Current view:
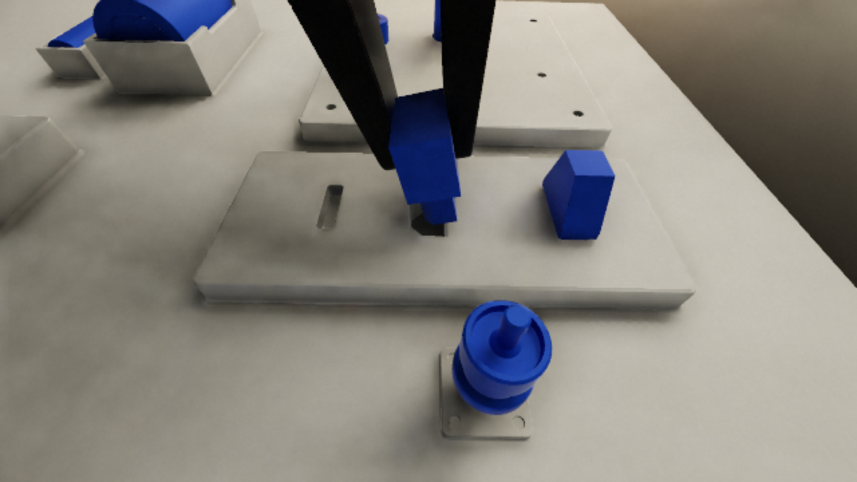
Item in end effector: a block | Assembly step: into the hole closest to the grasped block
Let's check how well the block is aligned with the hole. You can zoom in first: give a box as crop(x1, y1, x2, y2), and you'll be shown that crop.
crop(310, 60, 510, 260)
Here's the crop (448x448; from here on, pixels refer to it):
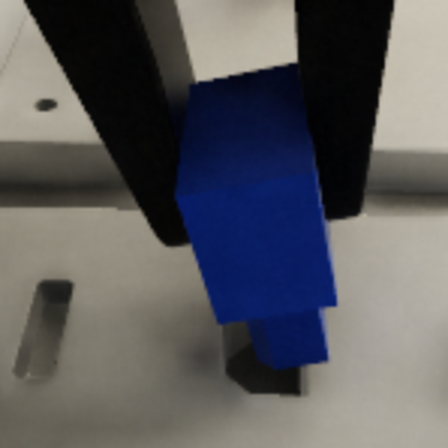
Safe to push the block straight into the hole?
No. Tilt the block's top 13 deg right, pivoting on its bottom. Shift the block 3 mm left. Then slide it straight in.
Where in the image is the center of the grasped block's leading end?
(291, 317)
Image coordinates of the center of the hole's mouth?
(265, 335)
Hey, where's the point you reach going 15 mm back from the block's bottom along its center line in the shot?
(266, 212)
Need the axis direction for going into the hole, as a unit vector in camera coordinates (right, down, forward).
[-0.02, 0.63, 0.77]
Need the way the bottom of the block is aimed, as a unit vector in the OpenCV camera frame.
[0.20, 0.65, 0.73]
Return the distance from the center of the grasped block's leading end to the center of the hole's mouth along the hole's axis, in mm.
3 mm
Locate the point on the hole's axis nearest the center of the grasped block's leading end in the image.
(265, 319)
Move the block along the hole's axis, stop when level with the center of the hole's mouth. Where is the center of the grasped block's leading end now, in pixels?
(289, 333)
